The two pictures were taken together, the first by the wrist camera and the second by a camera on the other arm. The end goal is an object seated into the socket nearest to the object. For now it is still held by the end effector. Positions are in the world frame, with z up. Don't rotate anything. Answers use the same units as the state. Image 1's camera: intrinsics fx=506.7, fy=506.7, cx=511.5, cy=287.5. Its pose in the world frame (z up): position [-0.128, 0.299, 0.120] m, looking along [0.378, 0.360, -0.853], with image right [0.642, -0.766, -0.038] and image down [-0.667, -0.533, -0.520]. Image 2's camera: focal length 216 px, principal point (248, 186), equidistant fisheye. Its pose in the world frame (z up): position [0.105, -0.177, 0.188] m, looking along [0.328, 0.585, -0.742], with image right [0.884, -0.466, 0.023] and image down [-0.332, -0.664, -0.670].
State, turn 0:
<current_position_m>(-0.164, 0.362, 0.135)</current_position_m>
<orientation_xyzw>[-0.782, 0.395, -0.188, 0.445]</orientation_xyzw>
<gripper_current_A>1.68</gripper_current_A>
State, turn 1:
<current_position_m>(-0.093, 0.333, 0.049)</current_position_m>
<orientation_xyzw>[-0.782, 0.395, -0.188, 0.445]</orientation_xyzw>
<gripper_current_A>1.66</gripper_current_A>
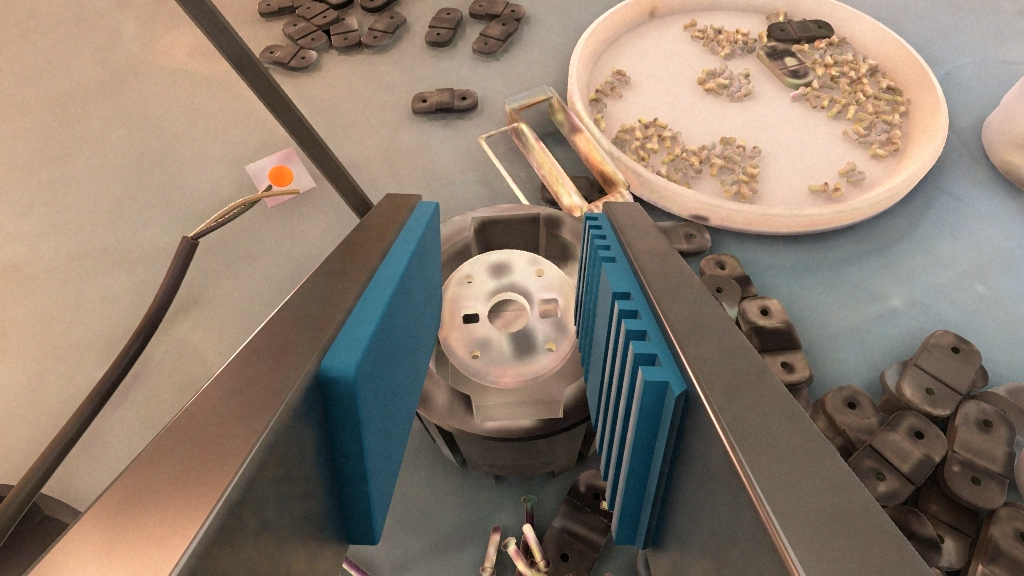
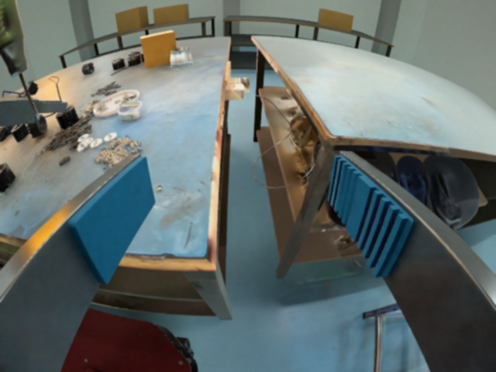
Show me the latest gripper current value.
1.66 A
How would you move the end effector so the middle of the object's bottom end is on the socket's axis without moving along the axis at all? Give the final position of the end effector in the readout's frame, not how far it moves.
(-0.090, 0.335, 0.049)
